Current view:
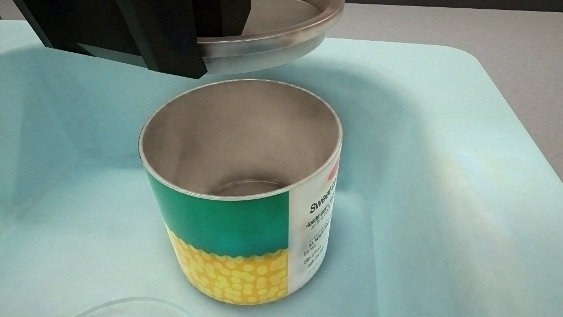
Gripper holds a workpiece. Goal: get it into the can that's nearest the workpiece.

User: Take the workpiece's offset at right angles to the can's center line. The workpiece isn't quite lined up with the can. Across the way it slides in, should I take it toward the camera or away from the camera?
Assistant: toward
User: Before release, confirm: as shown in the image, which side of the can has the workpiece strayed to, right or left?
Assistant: Left
